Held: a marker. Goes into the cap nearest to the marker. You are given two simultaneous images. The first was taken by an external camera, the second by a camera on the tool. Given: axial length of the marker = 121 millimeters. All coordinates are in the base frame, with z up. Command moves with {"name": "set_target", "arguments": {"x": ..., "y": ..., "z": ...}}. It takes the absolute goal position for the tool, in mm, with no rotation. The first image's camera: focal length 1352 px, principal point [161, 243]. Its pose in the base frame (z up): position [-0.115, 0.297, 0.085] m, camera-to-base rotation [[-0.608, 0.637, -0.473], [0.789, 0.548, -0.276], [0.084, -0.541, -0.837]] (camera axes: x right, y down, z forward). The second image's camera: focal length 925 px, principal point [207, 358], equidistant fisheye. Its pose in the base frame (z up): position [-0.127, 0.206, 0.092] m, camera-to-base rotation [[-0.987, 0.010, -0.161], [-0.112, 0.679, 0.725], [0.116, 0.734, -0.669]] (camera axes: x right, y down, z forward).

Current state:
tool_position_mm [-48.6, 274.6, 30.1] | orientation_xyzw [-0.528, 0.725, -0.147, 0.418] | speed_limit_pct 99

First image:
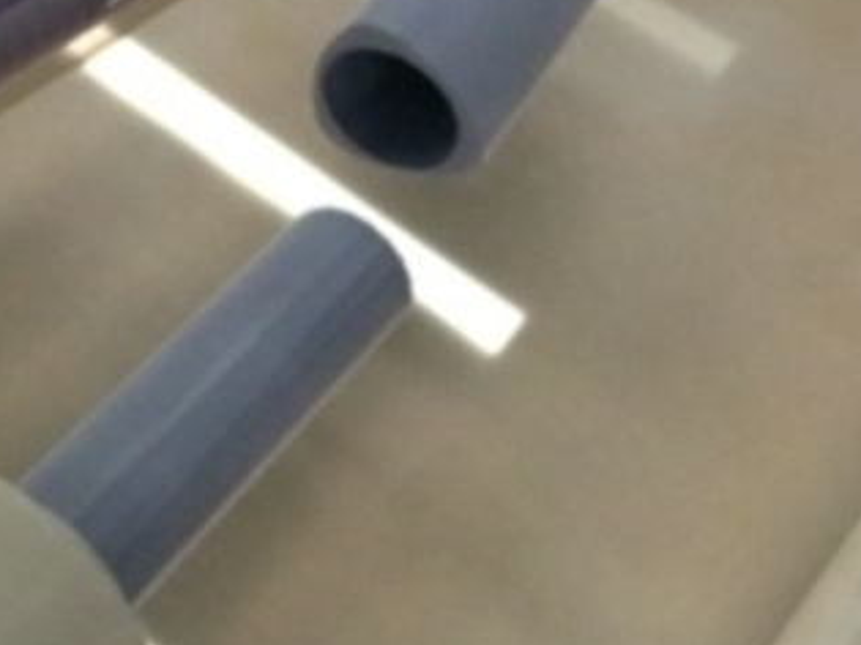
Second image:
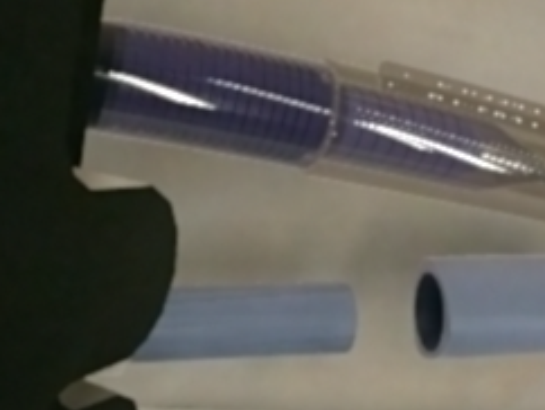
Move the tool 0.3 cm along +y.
{"name": "set_target", "arguments": {"x": -48.6, "y": 277.6, "z": 30.1}}
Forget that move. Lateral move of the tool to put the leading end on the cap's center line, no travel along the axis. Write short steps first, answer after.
Now at [-48.6, 274.6, 30.1]
Move by [0.2, -3.6, 3.3]
x: -48.6 + 0.2 = -48.4
y: 274.6 - 3.6 = 271.0
z: 30.1 + 3.3 = 33.4
So: {"name": "set_target", "arguments": {"x": -48.4, "y": 271.0, "z": 33.4}}
